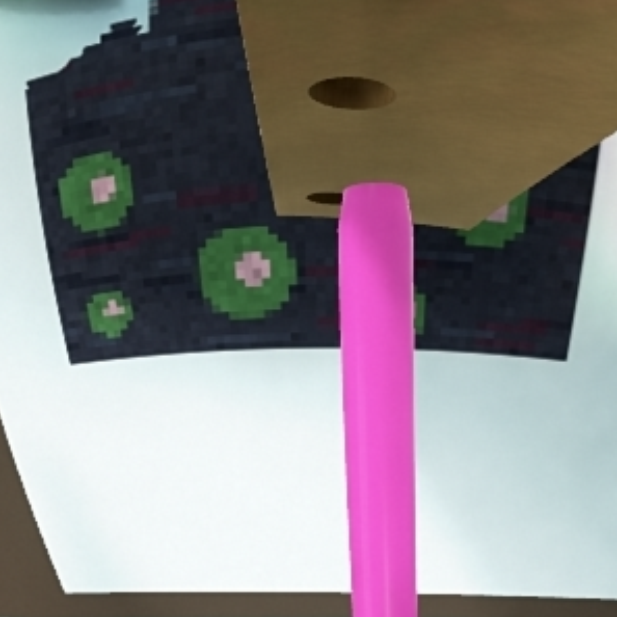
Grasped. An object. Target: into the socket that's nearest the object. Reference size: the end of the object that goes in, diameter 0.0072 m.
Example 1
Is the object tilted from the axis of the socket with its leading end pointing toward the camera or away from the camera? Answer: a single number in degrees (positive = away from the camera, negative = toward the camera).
-1
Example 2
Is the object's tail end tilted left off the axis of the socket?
No
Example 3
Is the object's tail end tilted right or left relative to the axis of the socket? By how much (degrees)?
Right, 5°
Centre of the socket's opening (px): (352, 94)
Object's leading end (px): (374, 190)
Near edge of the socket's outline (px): (353, 77)
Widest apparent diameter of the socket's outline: 89 px
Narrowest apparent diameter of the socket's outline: 32 px
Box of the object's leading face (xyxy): [341, 182, 408, 197]
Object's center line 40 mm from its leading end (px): (383, 567)
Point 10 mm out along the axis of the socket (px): (343, 179)
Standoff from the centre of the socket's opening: 11 mm
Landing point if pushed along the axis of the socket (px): (384, 94)
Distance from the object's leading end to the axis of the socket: 3 mm
